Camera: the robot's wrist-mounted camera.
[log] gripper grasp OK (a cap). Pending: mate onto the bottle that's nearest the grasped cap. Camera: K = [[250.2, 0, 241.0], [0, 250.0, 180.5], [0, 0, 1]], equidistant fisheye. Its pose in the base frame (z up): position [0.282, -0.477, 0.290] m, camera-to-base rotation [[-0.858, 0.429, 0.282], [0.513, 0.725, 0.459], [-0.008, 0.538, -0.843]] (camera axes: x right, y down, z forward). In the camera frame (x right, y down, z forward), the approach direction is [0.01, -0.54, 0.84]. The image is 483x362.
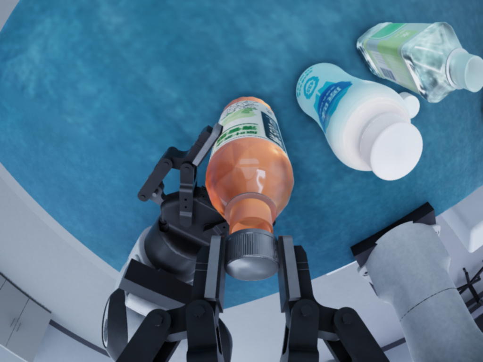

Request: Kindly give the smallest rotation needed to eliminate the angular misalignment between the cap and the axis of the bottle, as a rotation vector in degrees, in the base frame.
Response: [8, -5, 0]

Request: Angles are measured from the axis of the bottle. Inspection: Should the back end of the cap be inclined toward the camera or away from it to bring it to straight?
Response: The back end should be inclined 9° toward the camera.

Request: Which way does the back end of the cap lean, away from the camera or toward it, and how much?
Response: Away from the camera, 9 degrees.

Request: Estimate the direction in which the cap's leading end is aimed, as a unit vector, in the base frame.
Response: [-0.09, -0.13, -0.99]

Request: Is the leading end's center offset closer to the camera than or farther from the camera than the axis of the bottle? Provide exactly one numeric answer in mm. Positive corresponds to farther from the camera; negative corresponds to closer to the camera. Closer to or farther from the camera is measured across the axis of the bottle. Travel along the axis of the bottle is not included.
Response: 5

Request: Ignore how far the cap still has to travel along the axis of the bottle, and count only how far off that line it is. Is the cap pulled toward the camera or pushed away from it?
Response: pushed

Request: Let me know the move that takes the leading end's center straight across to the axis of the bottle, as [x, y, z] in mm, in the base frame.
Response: [-2.5, -4.8, 0.0]

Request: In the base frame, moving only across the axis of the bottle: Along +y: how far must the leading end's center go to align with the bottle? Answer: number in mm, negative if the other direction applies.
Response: -5

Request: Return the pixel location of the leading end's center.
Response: (251, 243)

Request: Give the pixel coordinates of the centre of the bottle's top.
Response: (251, 233)

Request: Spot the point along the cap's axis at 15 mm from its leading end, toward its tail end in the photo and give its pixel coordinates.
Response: (251, 266)

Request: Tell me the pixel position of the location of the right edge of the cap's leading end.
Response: (277, 243)

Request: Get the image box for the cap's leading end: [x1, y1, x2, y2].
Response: [225, 228, 277, 257]

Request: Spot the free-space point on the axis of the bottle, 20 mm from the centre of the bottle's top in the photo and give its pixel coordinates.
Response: (252, 260)

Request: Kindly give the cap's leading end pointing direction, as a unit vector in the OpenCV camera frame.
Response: [0.01, -0.66, 0.75]

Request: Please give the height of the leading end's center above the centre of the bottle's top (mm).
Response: 3 mm

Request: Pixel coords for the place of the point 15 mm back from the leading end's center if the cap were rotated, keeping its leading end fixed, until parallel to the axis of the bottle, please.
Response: (252, 264)

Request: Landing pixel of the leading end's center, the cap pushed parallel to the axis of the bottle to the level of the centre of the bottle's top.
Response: (251, 239)
